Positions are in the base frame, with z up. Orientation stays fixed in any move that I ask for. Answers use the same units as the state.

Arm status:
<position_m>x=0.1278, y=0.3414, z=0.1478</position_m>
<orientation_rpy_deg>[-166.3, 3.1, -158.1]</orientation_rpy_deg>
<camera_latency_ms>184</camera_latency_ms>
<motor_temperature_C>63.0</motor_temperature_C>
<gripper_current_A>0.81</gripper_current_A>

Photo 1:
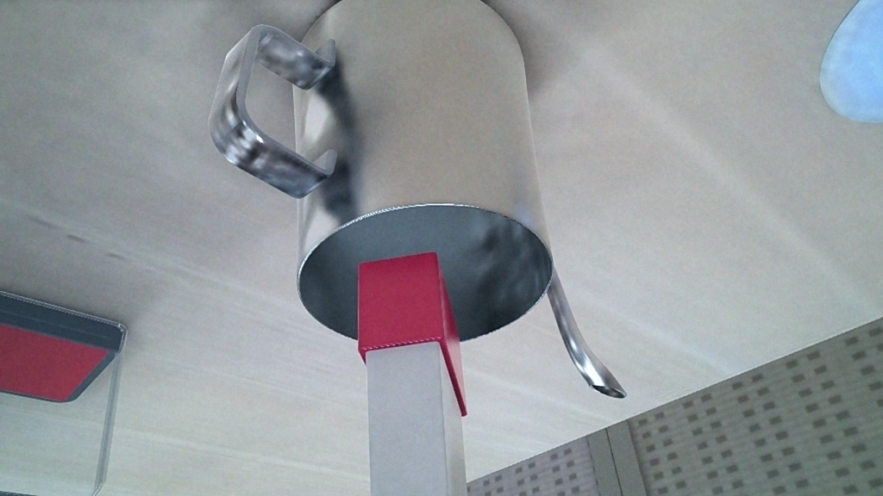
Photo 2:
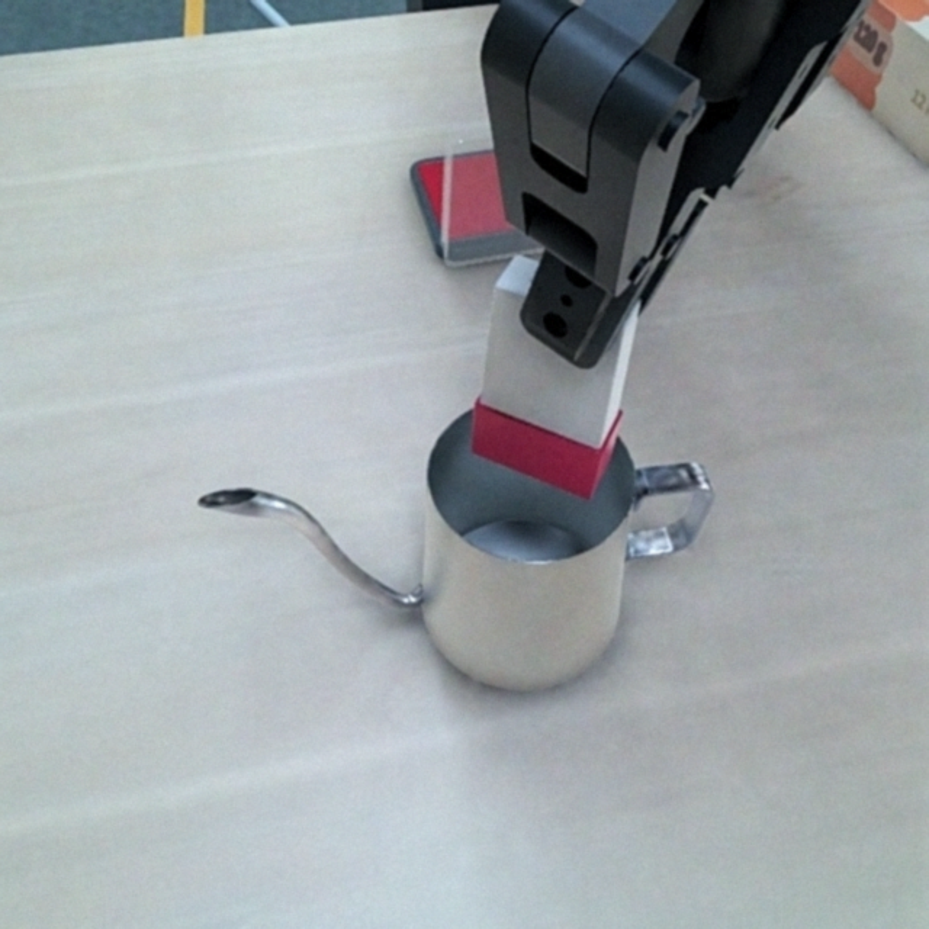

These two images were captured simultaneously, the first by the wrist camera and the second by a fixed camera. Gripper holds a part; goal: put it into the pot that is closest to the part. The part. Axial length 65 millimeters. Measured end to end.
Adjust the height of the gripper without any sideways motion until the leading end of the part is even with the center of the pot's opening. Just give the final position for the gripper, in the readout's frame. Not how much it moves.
x=0.1278, y=0.3414, z=0.1424
